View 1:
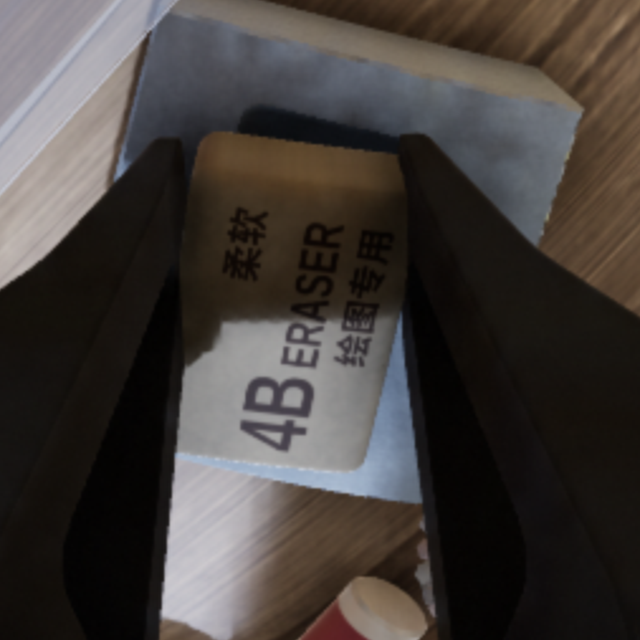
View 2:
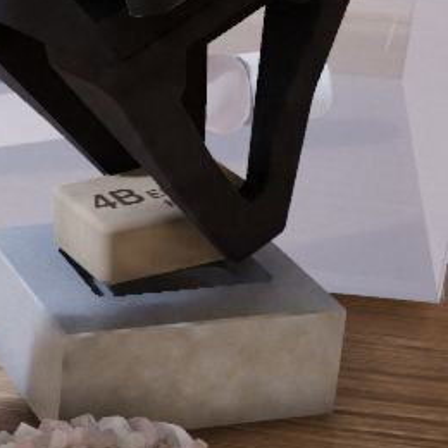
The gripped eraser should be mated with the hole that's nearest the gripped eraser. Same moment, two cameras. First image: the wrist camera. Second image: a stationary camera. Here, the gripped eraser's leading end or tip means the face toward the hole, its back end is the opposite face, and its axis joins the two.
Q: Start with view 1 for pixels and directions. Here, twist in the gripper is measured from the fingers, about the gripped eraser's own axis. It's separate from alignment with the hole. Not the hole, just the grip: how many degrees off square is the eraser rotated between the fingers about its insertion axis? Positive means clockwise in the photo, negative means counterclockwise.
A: 10°
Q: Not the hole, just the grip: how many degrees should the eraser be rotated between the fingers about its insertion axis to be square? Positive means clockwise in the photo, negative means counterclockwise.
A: -10°
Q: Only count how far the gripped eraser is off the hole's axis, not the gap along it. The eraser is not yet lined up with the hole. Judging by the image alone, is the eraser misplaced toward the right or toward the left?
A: Toward the left
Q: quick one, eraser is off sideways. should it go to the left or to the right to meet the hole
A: to the right
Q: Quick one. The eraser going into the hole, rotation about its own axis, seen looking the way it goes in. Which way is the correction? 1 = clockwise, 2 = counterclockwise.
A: 1
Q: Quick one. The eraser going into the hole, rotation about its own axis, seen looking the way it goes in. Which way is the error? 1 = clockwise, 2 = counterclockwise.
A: 2
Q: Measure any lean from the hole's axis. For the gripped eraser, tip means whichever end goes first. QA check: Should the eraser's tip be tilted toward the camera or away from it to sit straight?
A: The tip should be tilted 4° away from the camera.
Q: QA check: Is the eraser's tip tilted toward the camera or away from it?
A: The tip is tilted 4° toward the camera.
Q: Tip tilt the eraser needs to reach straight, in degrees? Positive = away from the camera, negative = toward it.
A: +4°
